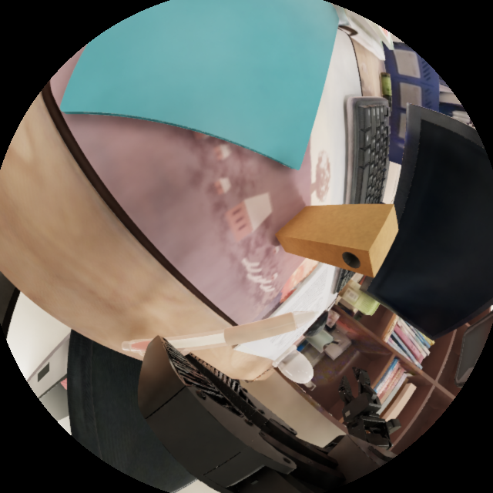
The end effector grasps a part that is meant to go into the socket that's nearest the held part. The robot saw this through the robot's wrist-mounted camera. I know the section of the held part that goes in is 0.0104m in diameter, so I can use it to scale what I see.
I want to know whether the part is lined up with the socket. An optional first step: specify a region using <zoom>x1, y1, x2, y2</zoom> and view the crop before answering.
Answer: <zoom>230, 220, 420, 410</zoom>
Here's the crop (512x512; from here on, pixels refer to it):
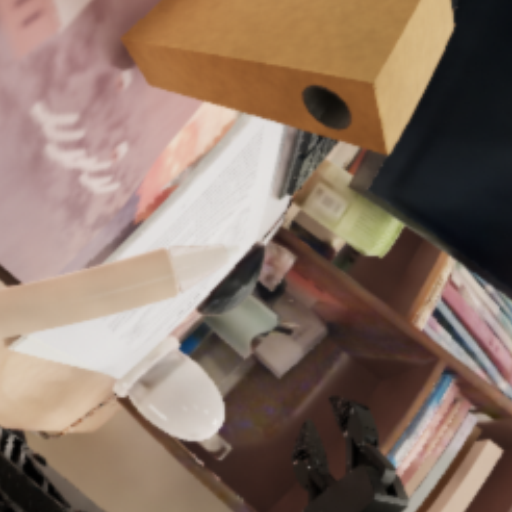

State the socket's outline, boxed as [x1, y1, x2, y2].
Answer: [305, 87, 348, 127]

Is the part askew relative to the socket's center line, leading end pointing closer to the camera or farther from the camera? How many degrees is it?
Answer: 2.7° closer

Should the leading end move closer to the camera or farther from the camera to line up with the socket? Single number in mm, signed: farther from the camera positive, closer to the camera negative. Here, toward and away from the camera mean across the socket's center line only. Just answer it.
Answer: -4

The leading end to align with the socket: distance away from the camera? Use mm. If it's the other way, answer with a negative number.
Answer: -4

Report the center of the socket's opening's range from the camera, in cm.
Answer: 10.9 cm

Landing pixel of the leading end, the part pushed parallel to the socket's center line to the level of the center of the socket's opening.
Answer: (334, 126)

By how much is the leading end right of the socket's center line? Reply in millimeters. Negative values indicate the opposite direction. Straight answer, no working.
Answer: 4

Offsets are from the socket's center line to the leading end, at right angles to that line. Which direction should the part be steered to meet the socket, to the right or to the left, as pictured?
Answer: It should be steered to the left.

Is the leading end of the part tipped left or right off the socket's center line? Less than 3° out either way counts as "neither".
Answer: right

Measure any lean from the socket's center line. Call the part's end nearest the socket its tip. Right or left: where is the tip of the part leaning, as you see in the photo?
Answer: right

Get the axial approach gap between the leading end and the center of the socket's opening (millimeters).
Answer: 35

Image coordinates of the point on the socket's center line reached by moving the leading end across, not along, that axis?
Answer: (227, 232)

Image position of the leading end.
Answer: (238, 248)

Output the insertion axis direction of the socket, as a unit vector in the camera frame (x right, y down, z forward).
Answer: [0.74, -0.64, 0.22]

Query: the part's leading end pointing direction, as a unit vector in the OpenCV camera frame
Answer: [0.95, -0.30, -0.09]
